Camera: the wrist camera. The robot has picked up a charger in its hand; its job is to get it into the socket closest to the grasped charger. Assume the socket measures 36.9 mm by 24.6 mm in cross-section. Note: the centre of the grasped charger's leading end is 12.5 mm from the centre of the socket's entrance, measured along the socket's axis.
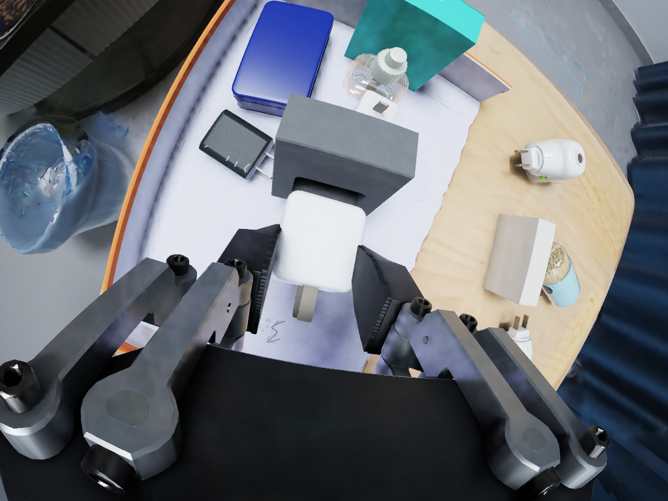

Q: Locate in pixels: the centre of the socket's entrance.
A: (327, 193)
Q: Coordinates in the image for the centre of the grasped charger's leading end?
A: (324, 203)
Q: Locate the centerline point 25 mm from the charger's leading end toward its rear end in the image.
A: (313, 257)
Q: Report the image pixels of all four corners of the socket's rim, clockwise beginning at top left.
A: (295, 175), (367, 195), (354, 209), (291, 192)
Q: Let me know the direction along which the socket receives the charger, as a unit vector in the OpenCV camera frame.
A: [0.19, -0.96, 0.20]
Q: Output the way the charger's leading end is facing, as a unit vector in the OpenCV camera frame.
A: [0.19, -0.97, 0.18]
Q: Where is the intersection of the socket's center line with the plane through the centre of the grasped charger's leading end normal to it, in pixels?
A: (322, 215)
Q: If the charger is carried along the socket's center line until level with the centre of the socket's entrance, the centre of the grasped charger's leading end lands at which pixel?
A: (330, 179)
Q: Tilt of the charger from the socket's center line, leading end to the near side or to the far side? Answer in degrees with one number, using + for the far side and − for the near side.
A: -1
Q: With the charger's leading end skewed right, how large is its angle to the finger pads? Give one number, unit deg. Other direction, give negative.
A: 0
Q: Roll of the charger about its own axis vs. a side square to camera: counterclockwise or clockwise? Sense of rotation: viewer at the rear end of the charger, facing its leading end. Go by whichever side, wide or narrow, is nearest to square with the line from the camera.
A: clockwise
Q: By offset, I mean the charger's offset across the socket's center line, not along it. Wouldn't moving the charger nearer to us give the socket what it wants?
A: No
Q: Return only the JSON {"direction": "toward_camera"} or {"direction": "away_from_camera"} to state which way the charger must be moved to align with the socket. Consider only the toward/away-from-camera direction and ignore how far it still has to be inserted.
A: {"direction": "away_from_camera"}
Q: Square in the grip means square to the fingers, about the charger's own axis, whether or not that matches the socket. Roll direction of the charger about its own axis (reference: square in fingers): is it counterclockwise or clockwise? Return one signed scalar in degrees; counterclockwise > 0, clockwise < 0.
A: -6
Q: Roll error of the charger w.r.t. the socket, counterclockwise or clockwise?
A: clockwise
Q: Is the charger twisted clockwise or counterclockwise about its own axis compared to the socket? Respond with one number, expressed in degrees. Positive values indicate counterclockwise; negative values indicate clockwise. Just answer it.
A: -5
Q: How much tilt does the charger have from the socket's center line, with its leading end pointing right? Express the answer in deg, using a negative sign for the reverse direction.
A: -1
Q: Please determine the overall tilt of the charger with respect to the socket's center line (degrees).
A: 1
